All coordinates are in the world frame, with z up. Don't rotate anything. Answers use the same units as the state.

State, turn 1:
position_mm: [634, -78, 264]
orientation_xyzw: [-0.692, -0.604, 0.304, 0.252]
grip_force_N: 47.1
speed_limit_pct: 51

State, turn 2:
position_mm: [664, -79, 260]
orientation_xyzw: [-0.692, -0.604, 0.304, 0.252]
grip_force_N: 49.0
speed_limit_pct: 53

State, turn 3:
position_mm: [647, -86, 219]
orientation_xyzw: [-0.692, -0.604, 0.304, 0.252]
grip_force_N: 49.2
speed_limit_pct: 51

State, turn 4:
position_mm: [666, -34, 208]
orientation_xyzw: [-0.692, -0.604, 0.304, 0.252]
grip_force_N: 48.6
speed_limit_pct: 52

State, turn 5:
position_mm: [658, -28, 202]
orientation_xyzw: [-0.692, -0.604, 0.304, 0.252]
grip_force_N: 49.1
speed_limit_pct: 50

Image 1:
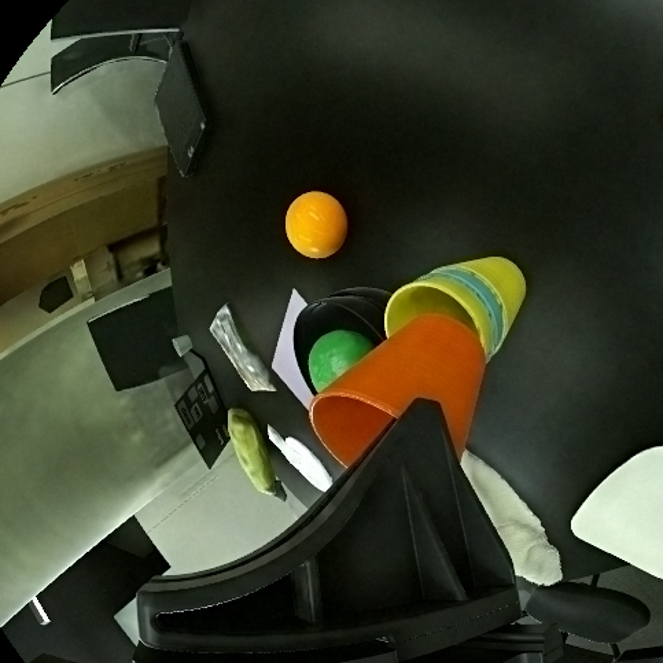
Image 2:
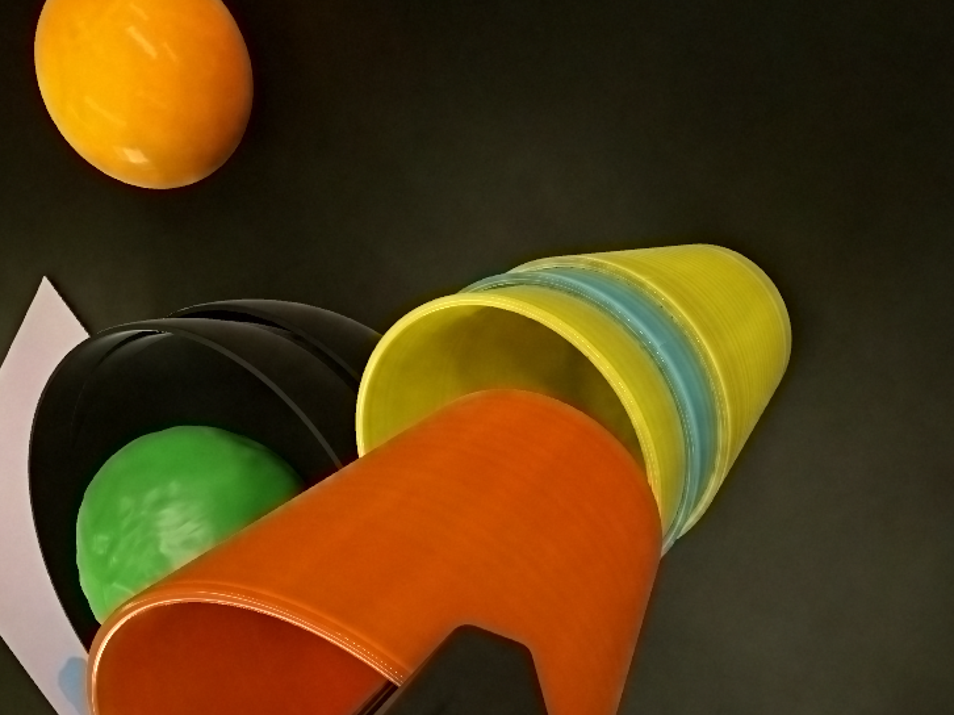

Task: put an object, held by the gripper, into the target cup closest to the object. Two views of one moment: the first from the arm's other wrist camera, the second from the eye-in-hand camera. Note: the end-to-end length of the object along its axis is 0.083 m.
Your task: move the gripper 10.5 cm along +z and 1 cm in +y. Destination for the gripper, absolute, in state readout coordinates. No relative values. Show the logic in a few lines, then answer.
Now at [658, -28, 202]
Move by [0, 10, 105]
x: 658 + 0 = 658
y: -28 + 10 = -18
z: 202 + 105 = 307
Answer: [658, -18, 307]

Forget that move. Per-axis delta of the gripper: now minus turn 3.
[11, 58, -17]

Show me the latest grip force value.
49.1 N

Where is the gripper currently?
[658, -28, 202]
